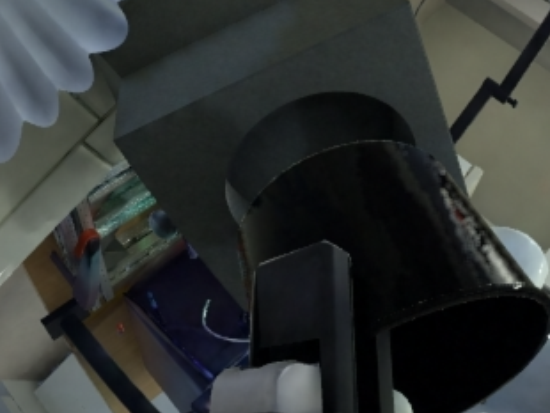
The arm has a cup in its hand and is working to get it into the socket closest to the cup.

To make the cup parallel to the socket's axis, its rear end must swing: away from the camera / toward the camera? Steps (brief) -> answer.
If it were straight, the cup would be seen about 45° from end-on
It's seen about 50° from end-on
Its rear end leans 50 - 45 = 5° away from the camera, so its leading end points toward the camera
So: toward
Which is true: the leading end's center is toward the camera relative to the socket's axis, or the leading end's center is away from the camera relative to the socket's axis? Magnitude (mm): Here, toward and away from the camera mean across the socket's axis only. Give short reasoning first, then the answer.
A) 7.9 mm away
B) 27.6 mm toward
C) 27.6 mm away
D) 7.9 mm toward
Leading end at (346, 223), socket at (324, 179)
Gap along the axis ≈ 33.7 mm
Pushed straight in, it lands at (319, 164)
Its miss has a component of 16.7 px toward the camera
Scale that way ≈ 2.11 px/mm
Offset = 16.7 / 2.11 = 7.9 mm
So: D
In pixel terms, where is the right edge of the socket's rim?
(414, 139)
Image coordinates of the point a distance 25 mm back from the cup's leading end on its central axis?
(373, 283)
